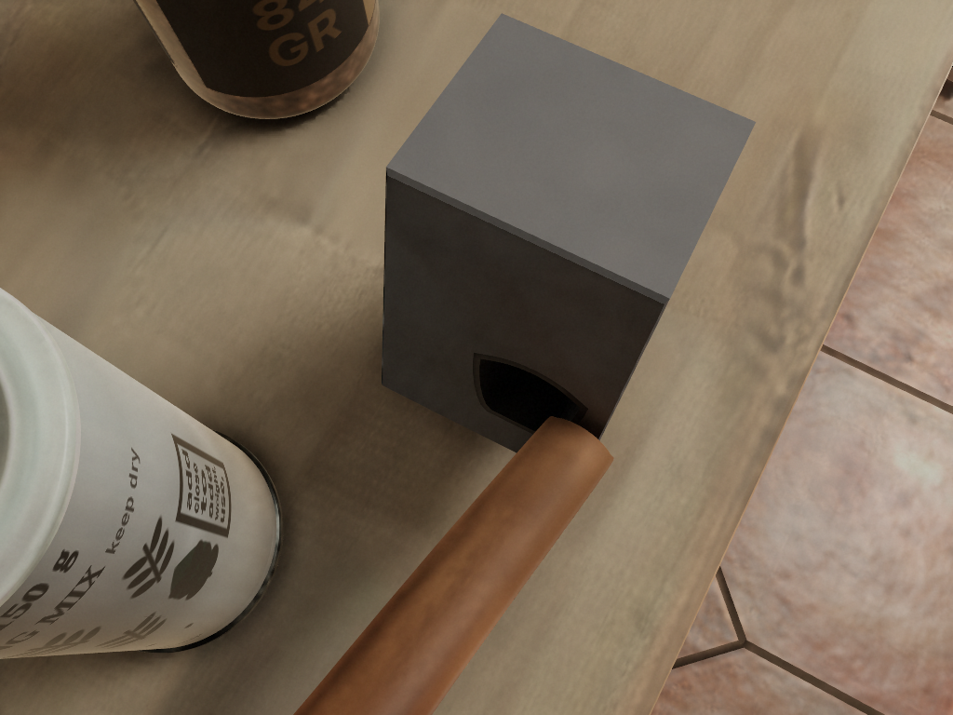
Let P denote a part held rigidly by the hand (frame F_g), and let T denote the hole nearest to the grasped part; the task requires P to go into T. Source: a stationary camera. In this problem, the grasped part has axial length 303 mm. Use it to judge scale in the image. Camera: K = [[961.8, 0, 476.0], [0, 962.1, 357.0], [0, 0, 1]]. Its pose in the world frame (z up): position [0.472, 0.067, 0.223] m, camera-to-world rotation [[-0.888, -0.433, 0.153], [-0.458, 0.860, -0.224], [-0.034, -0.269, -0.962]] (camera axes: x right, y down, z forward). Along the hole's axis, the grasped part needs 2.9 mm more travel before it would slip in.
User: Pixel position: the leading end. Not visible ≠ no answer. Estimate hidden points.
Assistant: x=576, y=449
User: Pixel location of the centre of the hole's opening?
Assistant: x=524, y=399
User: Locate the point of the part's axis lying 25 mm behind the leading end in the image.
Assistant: x=492, y=556
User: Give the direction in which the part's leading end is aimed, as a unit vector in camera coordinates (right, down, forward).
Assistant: [0.57, -0.59, 0.58]
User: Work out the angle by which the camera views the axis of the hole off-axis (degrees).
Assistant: 62.1
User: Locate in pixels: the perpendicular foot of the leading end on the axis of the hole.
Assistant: x=517, y=413
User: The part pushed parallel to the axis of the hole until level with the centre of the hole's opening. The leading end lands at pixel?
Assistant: x=583, y=435
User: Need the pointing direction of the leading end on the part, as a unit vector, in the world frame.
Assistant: [-0.16, -0.90, -0.42]
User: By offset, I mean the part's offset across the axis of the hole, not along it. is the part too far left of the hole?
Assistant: no
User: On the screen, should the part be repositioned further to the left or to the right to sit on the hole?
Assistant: It should be repositioned further to the left.
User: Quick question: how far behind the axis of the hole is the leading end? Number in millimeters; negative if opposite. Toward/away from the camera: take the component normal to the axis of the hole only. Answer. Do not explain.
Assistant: 2
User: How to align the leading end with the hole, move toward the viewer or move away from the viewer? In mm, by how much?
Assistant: 2 mm toward
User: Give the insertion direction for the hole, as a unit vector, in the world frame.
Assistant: [0.00, -0.96, -0.27]
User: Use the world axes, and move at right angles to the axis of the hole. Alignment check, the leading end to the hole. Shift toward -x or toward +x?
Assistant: +x
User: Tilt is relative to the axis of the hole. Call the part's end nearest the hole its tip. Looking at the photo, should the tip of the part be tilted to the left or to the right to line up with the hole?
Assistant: To the left.
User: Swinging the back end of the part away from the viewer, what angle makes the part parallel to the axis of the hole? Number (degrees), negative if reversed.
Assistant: 8.4
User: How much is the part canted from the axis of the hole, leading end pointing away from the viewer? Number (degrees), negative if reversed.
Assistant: 8.4
